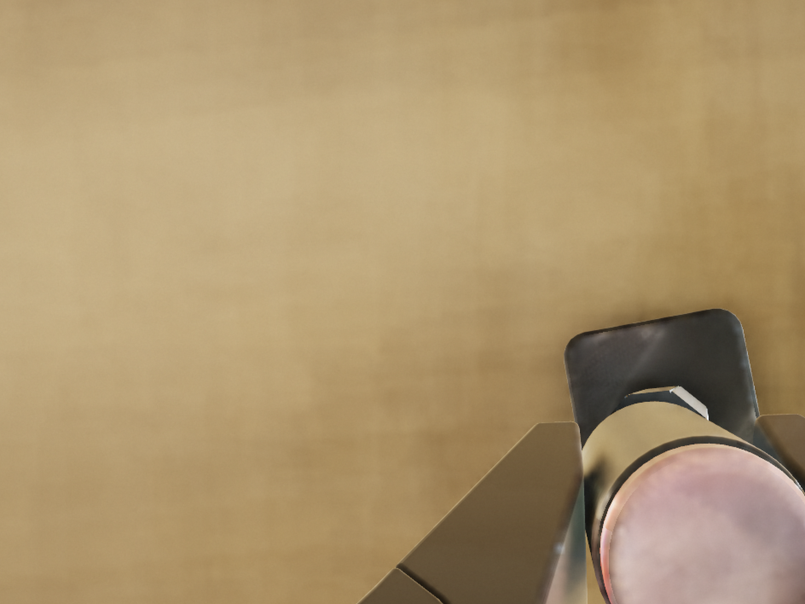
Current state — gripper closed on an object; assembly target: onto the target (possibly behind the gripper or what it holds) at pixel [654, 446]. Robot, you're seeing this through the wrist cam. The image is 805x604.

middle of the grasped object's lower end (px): (654, 480)
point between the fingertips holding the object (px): (651, 471)
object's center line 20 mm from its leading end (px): (674, 506)
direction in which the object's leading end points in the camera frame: [0.02, 0.06, 1.00]
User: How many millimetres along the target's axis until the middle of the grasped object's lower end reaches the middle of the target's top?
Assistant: Can't tell exactly when looking along the axis: about 0 to 5 mm. A look from the side would settle it.
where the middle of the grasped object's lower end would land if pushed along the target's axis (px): (655, 478)
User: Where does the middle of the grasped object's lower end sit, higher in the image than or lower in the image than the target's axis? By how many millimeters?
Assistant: 3 mm lower
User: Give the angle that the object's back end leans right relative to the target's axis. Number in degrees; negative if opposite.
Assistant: 8
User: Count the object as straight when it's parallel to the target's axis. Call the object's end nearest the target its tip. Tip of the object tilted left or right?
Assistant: Left
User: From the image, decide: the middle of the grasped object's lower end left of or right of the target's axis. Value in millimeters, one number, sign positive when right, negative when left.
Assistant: 0
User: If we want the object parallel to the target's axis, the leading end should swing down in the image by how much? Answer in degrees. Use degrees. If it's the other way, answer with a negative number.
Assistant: 1
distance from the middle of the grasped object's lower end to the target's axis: 3 mm
